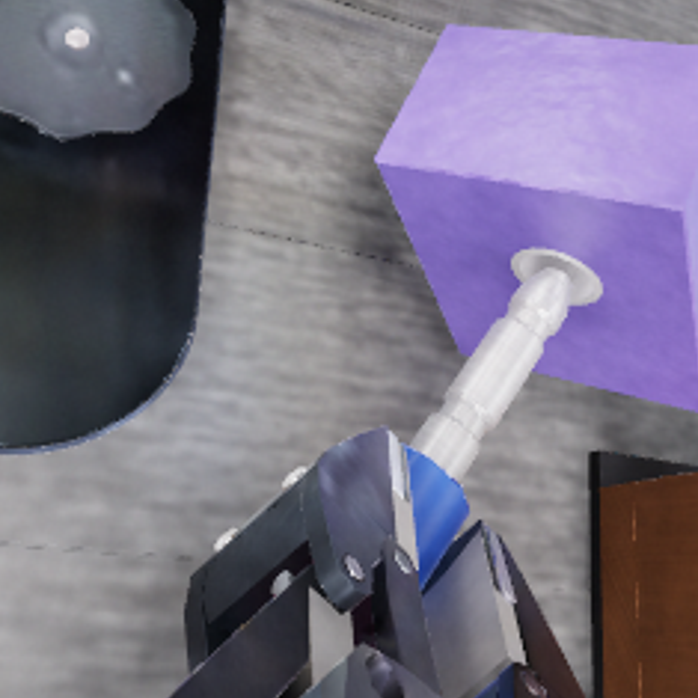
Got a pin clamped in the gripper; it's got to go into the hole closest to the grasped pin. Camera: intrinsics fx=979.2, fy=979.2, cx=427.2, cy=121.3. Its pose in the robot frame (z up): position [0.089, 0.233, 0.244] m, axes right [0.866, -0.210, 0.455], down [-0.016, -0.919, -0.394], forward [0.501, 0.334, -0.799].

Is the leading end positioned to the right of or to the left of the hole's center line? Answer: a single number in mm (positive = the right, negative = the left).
0.6

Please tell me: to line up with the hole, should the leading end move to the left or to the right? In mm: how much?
left, 0.6 mm

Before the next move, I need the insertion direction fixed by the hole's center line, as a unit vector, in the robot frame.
[0.62, 0.78, 0.00]

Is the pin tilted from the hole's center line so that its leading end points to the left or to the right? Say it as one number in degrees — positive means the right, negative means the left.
12

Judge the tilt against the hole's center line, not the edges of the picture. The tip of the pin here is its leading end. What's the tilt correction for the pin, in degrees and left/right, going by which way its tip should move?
12° left

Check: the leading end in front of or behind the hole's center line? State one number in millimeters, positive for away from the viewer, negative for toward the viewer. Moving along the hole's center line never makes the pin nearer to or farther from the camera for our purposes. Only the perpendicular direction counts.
-4.2

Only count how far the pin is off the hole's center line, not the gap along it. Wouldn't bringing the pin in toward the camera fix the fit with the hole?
No

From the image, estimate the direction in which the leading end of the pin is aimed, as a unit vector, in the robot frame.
[0.76, 0.65, 0.07]

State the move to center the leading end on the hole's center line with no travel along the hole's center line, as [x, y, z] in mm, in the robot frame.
[1.0, -0.8, -4.0]

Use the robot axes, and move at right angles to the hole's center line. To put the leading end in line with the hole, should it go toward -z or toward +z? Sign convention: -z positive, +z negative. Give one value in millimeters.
4.0

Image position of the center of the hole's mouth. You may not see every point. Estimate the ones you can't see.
(556, 277)

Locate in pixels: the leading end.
(558, 277)

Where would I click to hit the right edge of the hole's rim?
(592, 291)

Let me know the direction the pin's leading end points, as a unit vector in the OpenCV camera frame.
[0.55, -0.63, 0.54]

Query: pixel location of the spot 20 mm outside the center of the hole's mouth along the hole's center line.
(528, 351)

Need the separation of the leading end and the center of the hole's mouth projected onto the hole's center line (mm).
2.3 mm

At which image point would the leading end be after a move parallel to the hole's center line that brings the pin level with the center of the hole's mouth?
(561, 269)
